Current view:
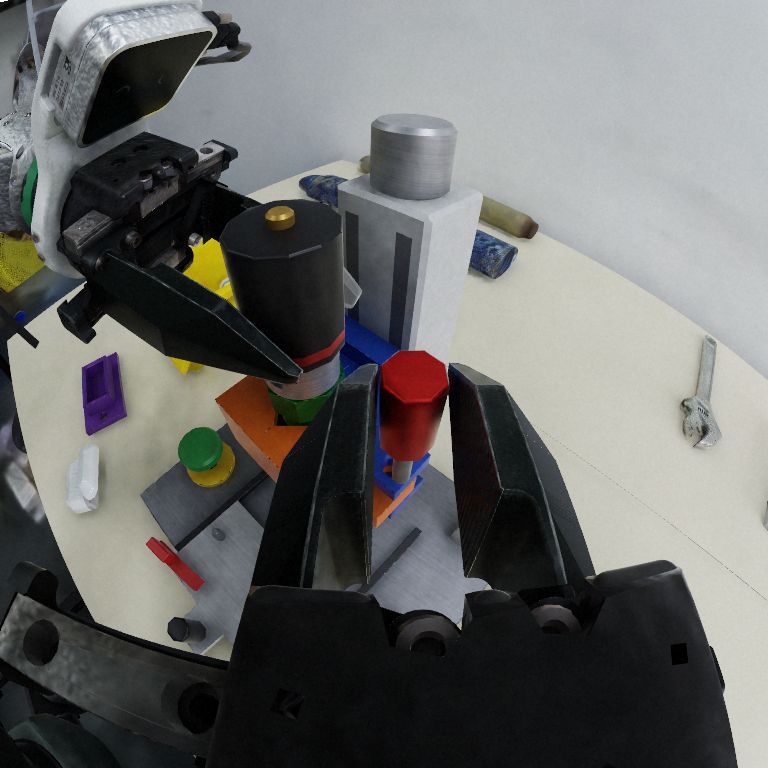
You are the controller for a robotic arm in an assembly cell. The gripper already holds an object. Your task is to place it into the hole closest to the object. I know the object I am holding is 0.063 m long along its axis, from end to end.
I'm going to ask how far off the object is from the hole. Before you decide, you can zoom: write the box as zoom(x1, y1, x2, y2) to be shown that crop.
zoom(320, 420, 450, 550)
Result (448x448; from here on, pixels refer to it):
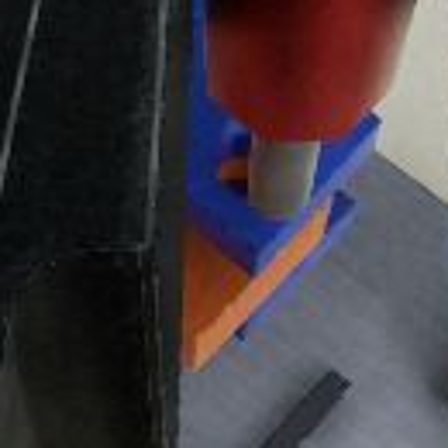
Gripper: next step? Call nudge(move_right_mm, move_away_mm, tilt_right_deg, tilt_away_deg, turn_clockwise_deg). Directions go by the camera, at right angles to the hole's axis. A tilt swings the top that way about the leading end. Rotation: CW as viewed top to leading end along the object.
nudge(-3.5, 7.6, 1, 3, 0)
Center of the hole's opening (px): [250, 159]
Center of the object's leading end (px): [275, 210]
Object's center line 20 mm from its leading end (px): [287, 130]
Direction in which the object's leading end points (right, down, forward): [-0.01, 0.59, 0.81]
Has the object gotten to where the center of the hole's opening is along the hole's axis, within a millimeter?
No
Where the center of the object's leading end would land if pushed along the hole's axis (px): [272, 226]
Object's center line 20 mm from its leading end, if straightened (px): [292, 122]
